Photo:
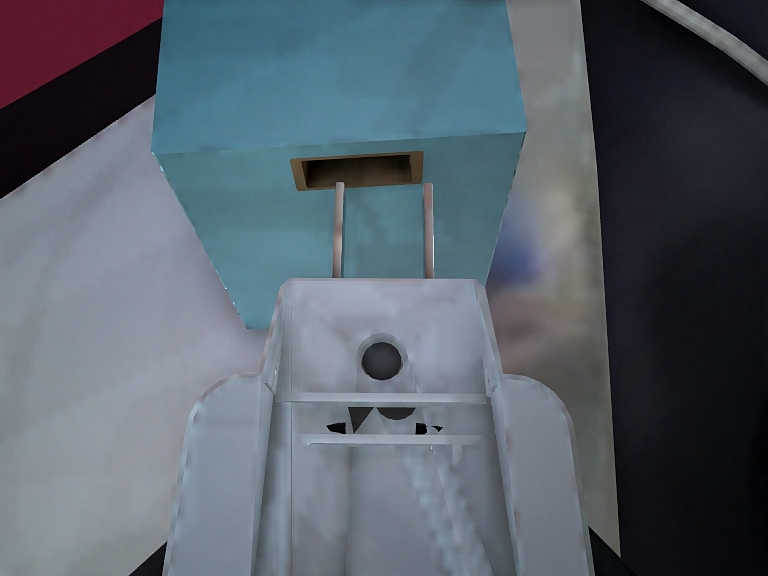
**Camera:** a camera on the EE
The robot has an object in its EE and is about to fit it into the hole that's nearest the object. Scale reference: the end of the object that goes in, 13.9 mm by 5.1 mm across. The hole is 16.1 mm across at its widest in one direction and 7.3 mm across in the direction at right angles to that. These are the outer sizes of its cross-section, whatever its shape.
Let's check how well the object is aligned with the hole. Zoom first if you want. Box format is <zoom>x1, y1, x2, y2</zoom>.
<zoom>140, 60, 570, 490</zoom>
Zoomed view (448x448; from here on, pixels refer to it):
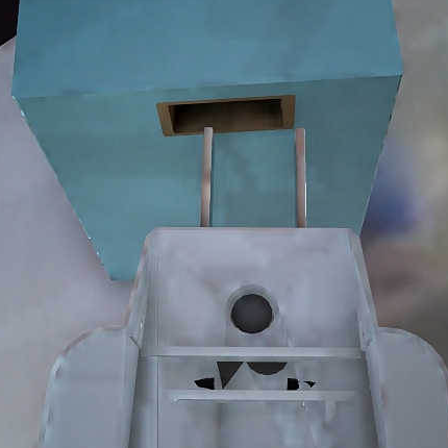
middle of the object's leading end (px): [254, 135]
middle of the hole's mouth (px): [227, 116]
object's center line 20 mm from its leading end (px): [252, 271]
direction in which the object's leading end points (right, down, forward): [0.01, -0.93, 0.36]
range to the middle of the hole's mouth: 10.8 cm
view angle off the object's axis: 61°
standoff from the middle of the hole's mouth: 3.7 mm
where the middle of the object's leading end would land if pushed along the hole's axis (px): [252, 113]
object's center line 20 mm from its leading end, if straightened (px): [263, 267]
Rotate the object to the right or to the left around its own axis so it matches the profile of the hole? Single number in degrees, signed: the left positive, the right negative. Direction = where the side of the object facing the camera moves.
+1
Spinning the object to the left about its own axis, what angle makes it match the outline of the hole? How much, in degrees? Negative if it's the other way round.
+1
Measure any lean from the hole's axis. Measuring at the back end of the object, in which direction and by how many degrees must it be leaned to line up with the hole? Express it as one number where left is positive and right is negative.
-4°
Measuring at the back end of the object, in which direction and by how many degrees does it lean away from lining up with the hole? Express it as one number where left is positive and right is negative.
+4°
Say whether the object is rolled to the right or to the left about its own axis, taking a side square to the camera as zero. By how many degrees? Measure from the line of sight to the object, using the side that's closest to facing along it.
1° left
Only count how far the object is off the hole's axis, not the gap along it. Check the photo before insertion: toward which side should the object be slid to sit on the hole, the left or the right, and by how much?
The left, 3.6 mm
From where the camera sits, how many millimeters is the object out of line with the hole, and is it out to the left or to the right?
3.6 mm, to the right
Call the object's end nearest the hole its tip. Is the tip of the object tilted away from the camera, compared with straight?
No
